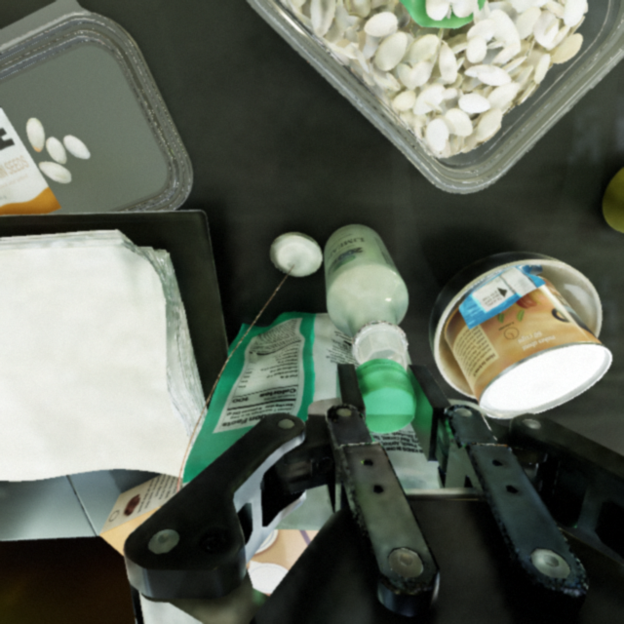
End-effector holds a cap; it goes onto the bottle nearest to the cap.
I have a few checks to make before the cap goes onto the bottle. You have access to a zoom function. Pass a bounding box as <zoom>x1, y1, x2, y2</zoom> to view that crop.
<zoom>300, 320, 410, 430</zoom>
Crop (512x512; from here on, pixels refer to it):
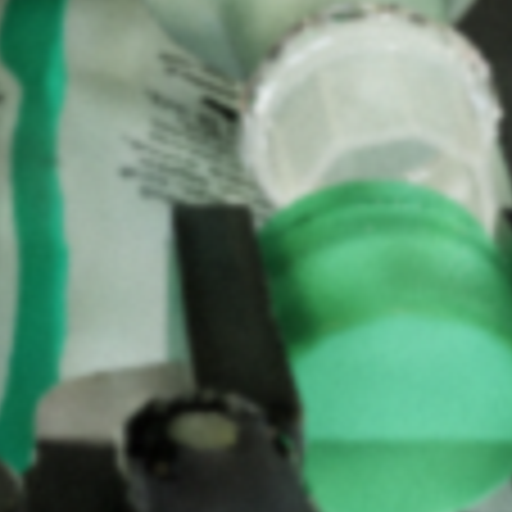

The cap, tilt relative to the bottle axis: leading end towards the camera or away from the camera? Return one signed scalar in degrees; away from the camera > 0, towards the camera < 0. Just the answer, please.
-1

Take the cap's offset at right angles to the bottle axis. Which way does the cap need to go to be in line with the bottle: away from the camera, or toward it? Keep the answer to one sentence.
It needs to go toward the camera.

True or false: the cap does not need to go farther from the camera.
True

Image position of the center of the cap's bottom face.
[365, 290]

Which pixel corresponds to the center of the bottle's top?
[393, 217]

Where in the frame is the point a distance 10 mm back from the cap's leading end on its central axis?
[382, 360]

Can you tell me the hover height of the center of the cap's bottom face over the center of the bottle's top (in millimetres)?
7

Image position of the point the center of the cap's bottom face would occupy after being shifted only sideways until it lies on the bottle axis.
[404, 260]

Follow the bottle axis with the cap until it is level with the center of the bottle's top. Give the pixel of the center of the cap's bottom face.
[355, 246]
